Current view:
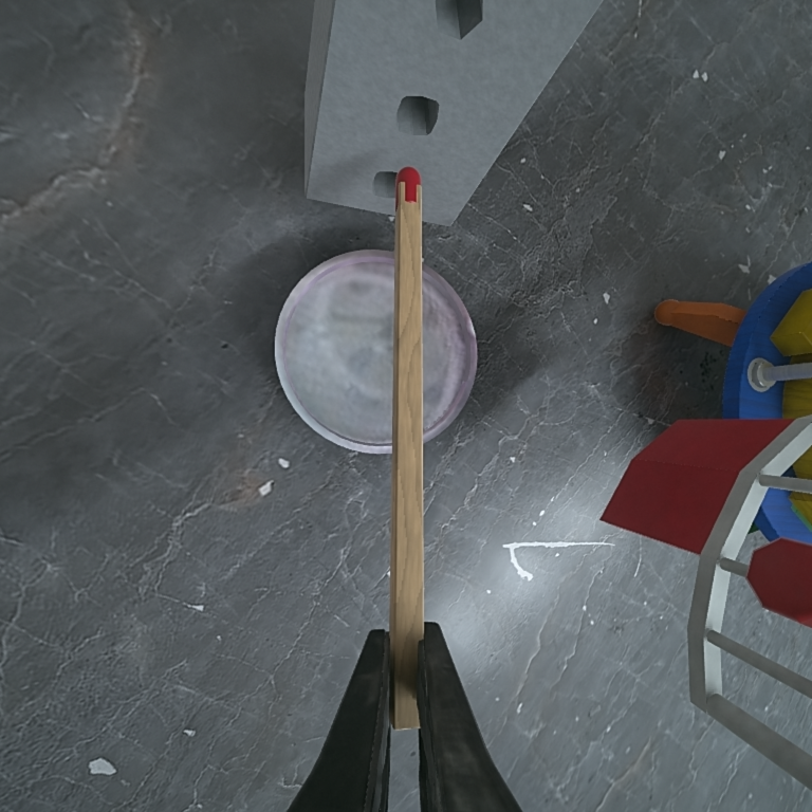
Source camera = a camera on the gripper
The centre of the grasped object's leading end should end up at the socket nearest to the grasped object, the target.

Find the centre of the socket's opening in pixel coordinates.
(417, 116)
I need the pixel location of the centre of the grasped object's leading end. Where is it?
(408, 170)
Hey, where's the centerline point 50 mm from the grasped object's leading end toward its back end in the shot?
(407, 328)
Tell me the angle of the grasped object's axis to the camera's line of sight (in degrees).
44 degrees
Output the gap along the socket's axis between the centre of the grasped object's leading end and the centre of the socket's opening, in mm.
18.1 mm
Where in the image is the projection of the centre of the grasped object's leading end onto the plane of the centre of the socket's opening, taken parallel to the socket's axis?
(404, 120)
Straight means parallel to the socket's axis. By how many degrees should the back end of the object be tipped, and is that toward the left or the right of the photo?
3°, toward the right.
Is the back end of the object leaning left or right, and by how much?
Left, 3°
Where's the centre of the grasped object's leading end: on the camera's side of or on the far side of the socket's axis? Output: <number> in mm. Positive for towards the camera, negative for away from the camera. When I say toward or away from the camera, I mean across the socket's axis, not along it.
-0.7
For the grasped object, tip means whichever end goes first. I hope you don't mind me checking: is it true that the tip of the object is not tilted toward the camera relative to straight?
Yes
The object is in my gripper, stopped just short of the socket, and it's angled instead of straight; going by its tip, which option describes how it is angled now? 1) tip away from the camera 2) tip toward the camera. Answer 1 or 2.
1
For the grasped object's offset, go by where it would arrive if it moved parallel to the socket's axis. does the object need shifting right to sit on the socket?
yes
